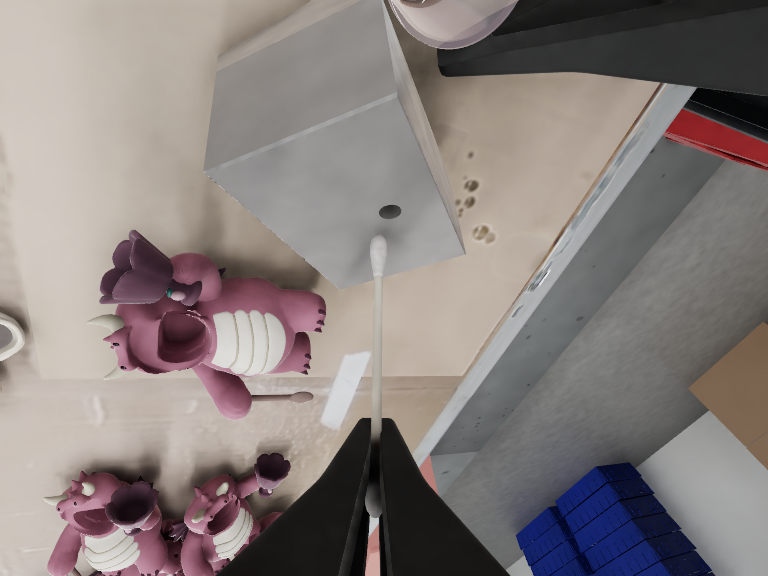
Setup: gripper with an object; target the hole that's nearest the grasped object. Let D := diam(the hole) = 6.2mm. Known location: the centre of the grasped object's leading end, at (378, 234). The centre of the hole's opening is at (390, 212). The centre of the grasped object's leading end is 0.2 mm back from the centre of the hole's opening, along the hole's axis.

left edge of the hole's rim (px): (378, 213)
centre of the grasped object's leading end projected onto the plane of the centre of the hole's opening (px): (378, 233)
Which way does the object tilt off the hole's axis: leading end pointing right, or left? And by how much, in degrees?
6° right
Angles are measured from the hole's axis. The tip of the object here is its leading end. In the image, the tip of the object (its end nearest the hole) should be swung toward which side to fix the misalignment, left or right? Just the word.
left
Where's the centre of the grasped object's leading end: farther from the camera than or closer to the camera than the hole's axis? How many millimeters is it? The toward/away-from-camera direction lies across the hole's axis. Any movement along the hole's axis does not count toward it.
9.5 mm farther
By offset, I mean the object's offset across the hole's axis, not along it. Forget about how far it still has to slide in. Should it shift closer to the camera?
Yes
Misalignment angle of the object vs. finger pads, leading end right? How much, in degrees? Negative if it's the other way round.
-1
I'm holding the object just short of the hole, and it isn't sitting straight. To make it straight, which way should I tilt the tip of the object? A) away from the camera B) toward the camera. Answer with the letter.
A
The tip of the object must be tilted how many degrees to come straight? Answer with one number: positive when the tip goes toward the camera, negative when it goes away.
-2°
